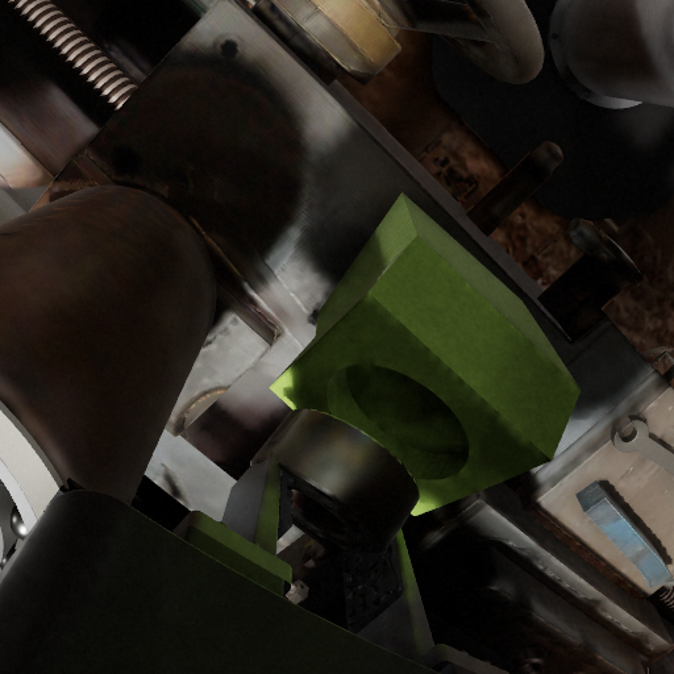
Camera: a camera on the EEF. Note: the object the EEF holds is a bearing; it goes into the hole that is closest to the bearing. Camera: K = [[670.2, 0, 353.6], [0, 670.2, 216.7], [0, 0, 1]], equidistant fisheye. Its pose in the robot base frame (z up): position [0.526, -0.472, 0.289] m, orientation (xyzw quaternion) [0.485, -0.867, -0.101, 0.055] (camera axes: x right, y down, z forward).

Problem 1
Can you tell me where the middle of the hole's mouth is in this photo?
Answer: (394, 425)
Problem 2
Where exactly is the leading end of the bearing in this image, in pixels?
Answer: (352, 458)
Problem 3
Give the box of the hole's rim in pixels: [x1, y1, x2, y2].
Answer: [326, 364, 469, 479]
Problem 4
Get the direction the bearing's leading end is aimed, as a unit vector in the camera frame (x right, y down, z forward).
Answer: [0.54, -0.60, 0.59]
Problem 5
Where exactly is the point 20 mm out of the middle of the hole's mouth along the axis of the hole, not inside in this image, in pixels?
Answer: (365, 467)
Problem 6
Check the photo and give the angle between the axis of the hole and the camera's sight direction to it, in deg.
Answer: 56°
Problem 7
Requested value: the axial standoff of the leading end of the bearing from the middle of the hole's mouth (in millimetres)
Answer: 22 mm
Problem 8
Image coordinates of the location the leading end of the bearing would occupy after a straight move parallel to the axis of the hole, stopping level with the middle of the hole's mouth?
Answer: (386, 412)
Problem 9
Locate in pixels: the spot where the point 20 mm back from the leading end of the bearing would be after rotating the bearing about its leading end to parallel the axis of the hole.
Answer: (319, 503)
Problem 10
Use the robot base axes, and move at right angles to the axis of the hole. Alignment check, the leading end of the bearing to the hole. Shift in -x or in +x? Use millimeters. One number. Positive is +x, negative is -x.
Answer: -6
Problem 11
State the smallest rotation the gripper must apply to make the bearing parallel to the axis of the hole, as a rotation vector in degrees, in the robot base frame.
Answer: [8, 5, -3]
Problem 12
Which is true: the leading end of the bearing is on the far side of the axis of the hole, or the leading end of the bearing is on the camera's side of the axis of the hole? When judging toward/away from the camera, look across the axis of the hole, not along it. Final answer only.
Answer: camera's side
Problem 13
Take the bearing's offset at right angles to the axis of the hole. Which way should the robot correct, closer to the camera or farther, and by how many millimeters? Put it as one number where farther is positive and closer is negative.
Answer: +4 mm
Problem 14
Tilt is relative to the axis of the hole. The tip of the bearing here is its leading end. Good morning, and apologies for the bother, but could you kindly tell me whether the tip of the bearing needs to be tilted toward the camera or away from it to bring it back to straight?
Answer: Away
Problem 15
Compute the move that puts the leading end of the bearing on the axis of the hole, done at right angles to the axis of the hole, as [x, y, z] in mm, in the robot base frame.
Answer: [-6.2, 0.1, -0.1]
